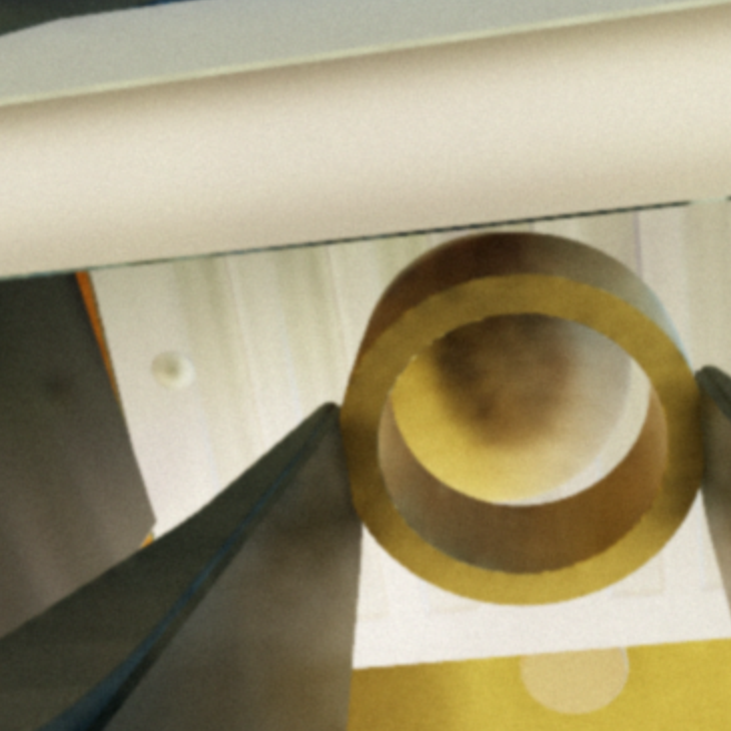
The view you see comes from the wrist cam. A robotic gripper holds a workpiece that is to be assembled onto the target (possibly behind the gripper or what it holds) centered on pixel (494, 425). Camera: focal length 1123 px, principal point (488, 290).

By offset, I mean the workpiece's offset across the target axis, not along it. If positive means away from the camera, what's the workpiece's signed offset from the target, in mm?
-9.5 mm

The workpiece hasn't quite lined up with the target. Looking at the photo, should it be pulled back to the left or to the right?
It should be pulled back to the left.

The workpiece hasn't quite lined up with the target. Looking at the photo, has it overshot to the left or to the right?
It has overshot to the right.

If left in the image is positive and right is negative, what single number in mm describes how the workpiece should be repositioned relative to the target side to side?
+3.3 mm
